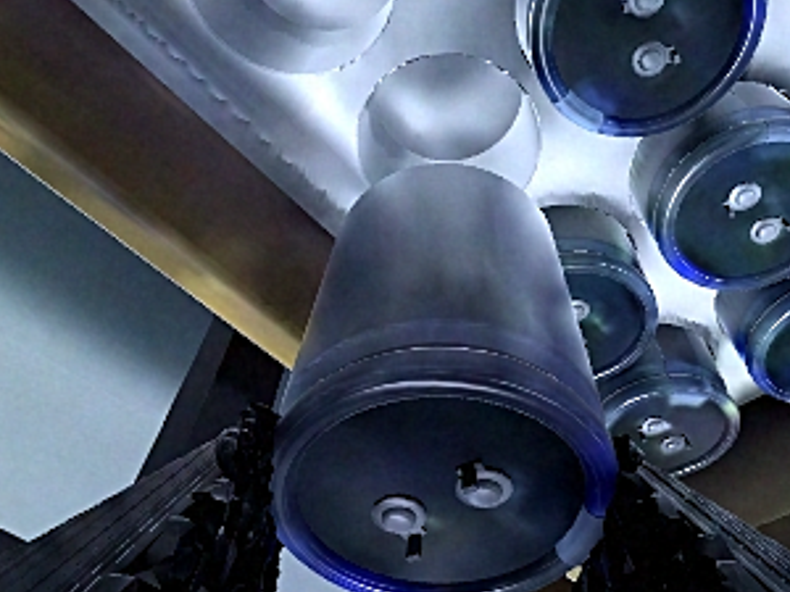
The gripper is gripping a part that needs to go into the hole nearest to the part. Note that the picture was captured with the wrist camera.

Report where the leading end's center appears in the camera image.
(445, 261)
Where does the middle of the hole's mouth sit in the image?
(448, 147)
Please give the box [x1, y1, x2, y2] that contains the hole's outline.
[356, 54, 540, 225]
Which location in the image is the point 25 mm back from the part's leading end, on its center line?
(444, 355)
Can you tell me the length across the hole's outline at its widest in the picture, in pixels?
184
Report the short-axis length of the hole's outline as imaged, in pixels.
169
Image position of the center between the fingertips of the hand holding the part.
(438, 476)
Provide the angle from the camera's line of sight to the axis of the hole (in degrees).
24
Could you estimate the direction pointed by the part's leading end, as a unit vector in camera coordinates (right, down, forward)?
[0.00, -0.51, 0.86]
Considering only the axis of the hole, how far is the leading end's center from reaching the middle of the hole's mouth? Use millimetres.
33 mm
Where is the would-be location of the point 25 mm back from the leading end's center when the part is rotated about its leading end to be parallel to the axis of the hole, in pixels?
(445, 363)
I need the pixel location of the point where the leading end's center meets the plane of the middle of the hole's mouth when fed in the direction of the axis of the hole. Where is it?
(445, 175)
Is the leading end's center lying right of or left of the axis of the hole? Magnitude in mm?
1 mm left
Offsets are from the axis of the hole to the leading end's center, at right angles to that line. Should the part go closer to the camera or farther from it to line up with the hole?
Closer
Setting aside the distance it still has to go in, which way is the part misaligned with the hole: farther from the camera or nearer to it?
Farther
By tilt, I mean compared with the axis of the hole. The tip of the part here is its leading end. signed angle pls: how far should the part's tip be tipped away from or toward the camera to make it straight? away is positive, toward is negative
-4°
